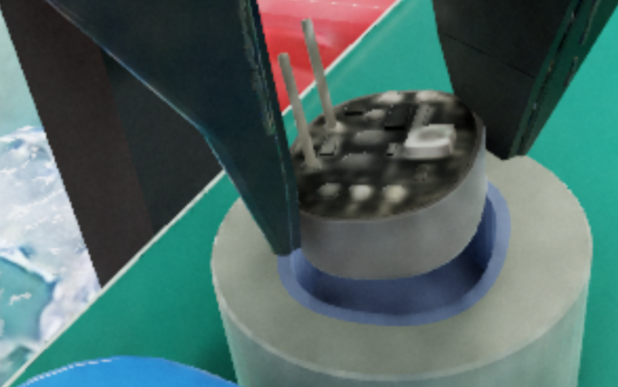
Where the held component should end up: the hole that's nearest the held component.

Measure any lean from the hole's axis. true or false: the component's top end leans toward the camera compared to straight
false

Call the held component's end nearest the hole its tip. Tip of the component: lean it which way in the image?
Left

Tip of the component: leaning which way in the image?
Right
